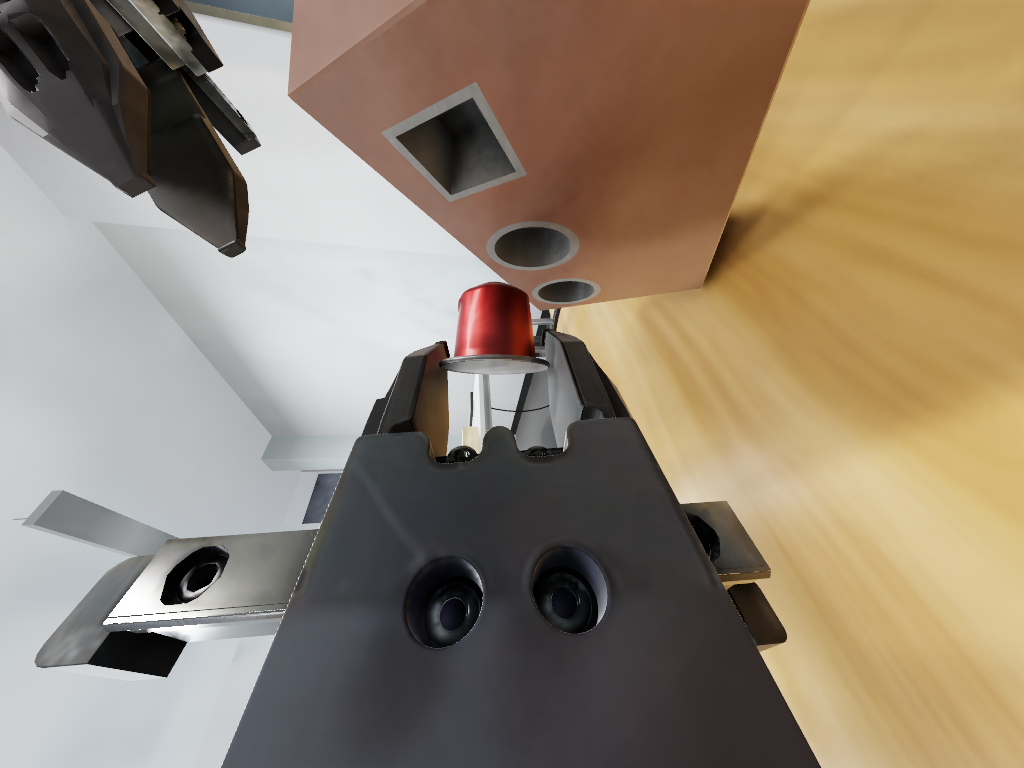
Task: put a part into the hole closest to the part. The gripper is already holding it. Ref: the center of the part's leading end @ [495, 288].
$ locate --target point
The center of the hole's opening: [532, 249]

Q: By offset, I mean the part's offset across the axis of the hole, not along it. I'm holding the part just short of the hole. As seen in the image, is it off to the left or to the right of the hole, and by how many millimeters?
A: To the left, 13 mm
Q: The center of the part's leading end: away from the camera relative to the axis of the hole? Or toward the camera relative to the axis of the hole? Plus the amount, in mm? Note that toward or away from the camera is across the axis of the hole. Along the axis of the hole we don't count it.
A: toward, 6 mm
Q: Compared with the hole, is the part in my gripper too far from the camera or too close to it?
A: It's too close to the camera.
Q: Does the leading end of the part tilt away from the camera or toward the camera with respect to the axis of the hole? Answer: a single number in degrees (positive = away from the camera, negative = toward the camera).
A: 0
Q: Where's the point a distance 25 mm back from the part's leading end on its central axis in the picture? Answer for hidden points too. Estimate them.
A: [494, 359]
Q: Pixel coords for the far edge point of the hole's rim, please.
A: [530, 267]
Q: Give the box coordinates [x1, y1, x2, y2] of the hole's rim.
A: [494, 226, 571, 267]
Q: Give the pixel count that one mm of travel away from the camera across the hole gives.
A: 1.4
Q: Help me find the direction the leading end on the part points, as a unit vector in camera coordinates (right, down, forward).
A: [0.00, -1.00, 0.08]
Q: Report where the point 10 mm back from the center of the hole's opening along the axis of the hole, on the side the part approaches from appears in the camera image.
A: [532, 275]
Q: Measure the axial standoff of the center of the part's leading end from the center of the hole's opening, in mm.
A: 17 mm
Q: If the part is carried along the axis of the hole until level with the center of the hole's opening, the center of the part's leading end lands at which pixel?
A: [495, 239]
